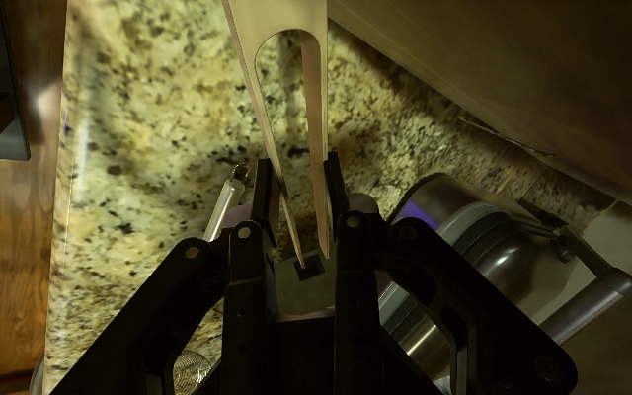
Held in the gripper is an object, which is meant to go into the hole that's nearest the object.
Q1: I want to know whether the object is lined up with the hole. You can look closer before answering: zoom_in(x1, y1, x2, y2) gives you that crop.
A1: zoom_in(260, 200, 360, 300)
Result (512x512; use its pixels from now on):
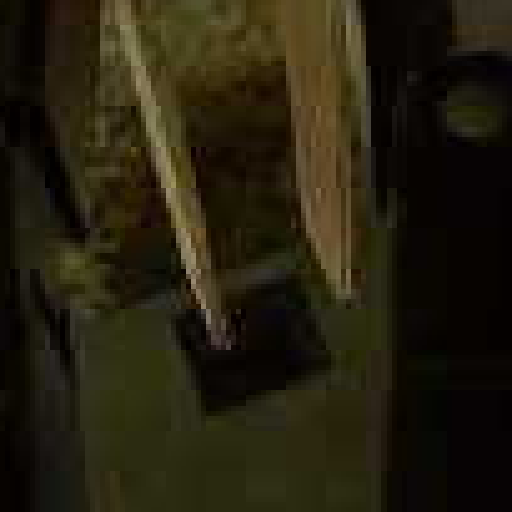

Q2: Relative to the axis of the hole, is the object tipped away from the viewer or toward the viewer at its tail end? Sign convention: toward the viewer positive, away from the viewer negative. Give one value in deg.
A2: -1

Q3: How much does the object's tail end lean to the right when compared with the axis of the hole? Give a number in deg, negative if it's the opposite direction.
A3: -5
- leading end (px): x=268, y=285
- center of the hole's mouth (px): x=252, y=342
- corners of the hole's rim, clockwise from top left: x=170, y=318, x=297, y=271, x=335, y=366, x=206, y=416
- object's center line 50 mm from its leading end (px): x=250, y=166
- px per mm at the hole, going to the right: 5.1
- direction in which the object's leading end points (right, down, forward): [0.04, 0.52, 0.85]

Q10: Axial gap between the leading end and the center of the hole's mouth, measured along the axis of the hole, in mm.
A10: Unclear at this size: about 28 to 58 mm. A closer look would settle it.
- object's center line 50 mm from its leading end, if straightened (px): x=280, y=172
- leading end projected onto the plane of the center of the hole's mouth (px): x=262, y=345
